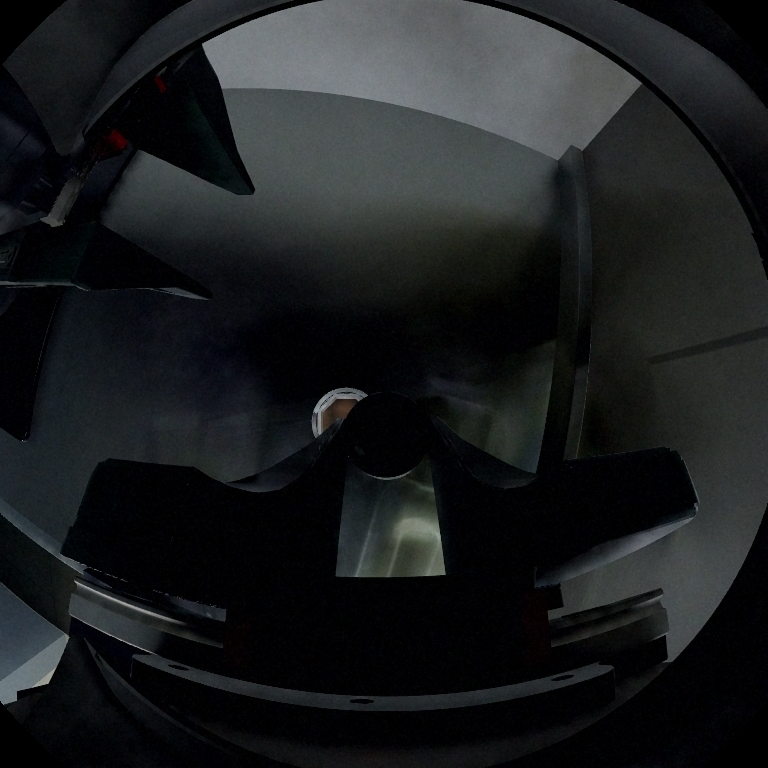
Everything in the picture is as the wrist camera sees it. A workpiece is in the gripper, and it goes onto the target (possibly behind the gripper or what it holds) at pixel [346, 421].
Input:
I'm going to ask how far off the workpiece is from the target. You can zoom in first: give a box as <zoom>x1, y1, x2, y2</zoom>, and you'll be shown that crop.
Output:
<zoom>260, 310, 490, 540</zoom>
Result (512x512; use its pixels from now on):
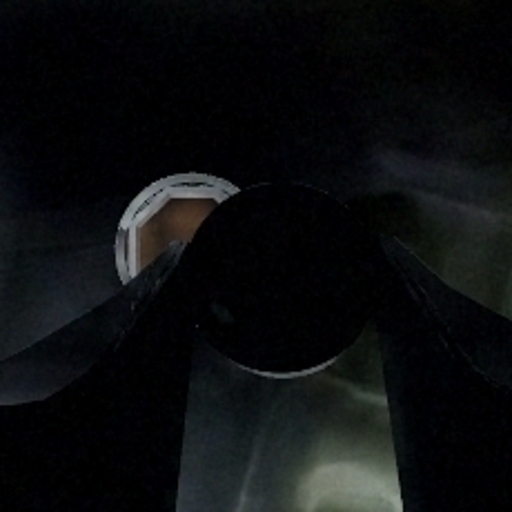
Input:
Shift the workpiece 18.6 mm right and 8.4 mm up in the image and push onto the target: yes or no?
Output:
No. That move goes the wrong way. Swing the workpiece's rear end 9 degrees right and 11 degrees down in the image, pivoting on its leading end. Shift the workpiece 18.6 mm left and 8.4 mm up in the image. Then slide it straight on.
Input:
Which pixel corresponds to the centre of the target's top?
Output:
[192, 248]
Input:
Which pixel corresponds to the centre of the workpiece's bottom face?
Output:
[283, 289]
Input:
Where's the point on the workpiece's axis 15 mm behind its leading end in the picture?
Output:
[281, 277]
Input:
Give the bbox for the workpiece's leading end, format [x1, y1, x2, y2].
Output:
[195, 203, 371, 377]
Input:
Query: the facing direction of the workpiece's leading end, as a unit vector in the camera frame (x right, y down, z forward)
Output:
[0.04, 0.31, 0.95]
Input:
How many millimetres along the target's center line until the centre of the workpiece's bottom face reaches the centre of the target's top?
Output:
Hard to tell from nearly end-on: about 3 to 22 mm. A look from the side would help.
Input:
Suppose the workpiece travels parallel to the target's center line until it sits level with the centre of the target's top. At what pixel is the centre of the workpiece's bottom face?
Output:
[273, 285]
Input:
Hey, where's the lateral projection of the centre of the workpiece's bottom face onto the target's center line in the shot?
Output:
[193, 248]
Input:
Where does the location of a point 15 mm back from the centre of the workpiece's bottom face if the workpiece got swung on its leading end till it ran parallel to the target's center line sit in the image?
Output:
[293, 293]
